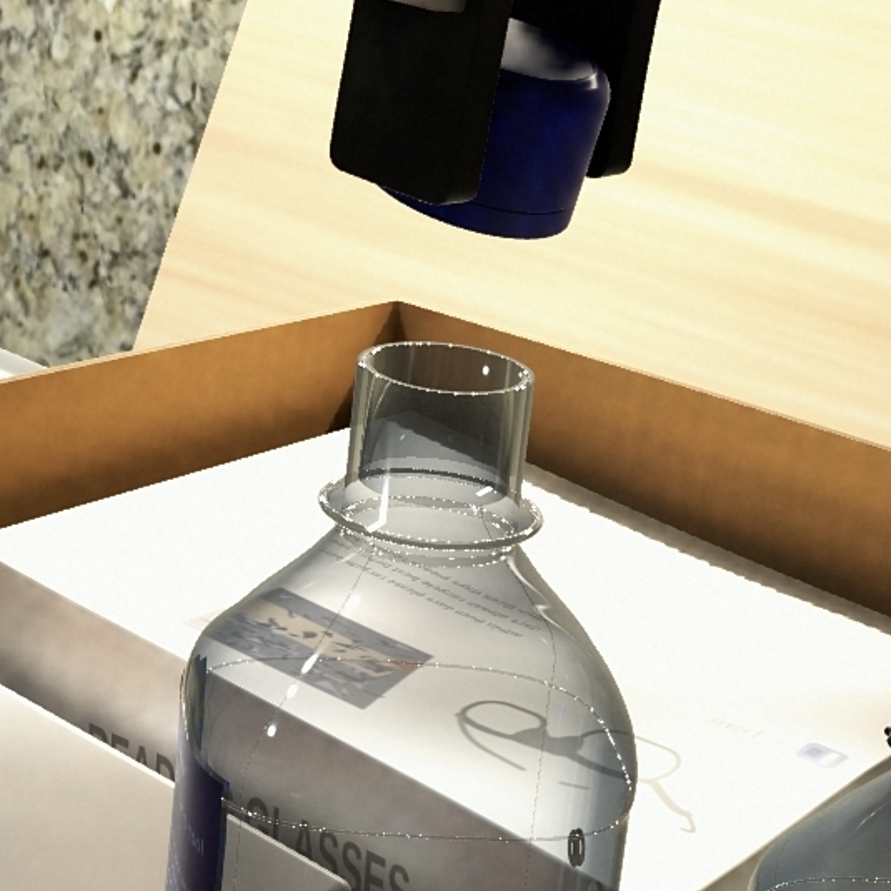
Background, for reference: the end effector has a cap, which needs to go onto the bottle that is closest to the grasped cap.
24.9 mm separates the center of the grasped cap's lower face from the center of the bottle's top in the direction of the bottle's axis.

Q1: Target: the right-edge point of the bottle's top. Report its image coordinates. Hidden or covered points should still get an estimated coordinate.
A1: (535, 378)
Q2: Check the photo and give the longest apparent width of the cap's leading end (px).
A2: 217
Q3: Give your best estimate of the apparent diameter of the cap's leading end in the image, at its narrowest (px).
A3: 75
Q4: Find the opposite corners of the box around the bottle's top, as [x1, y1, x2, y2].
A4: [356, 341, 535, 396]
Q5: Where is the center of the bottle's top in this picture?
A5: (446, 368)
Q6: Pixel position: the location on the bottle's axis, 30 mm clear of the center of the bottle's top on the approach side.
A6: (469, 161)
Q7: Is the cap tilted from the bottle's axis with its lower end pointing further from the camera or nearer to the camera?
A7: further
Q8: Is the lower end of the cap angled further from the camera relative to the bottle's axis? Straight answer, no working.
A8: yes
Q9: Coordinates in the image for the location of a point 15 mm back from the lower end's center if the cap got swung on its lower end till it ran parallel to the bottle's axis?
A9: (477, 85)
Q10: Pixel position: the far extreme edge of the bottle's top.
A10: (448, 343)
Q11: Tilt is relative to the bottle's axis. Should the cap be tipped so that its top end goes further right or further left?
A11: left
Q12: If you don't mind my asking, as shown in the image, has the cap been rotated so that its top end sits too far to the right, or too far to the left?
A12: Its top end sits 11° too far to the right.
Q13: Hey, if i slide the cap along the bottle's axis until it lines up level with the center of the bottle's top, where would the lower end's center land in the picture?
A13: (446, 360)
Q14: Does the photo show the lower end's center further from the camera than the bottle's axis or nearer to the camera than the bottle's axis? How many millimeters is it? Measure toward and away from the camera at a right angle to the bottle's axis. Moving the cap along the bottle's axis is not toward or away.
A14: 4.0 mm further
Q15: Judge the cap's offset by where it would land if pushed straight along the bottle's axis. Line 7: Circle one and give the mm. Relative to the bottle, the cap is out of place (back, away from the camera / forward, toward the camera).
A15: Back, away from the camera, 4.0 mm
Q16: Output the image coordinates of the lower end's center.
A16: (465, 190)
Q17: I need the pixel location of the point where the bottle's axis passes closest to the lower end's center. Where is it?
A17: (465, 197)
